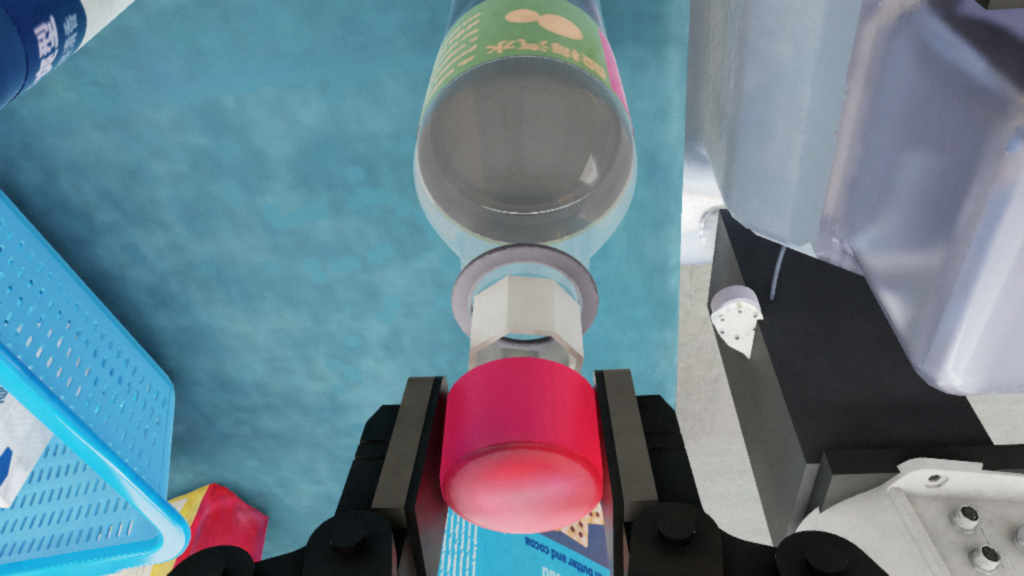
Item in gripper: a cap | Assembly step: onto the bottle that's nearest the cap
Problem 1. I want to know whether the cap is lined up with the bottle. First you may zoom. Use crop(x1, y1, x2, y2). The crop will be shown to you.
crop(390, 260, 670, 540)
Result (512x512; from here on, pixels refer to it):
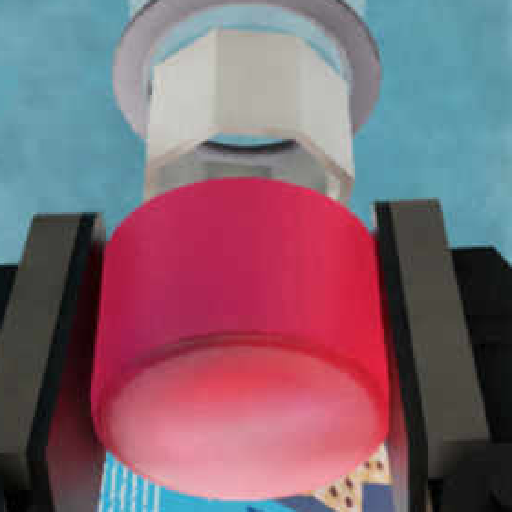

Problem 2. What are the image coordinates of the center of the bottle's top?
[246, 201]

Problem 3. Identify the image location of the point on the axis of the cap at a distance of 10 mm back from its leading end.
[241, 349]

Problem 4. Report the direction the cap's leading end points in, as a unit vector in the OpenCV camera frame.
[0.00, -0.66, 0.75]

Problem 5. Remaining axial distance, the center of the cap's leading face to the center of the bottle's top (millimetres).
8.2 mm

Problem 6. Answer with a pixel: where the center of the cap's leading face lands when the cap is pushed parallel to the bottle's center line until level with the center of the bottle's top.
[241, 216]

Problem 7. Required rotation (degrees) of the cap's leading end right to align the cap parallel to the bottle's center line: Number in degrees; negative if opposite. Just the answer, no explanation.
1

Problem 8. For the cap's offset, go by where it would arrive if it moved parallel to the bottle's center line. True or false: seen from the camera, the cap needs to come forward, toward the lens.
True

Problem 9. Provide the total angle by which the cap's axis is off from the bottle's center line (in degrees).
1
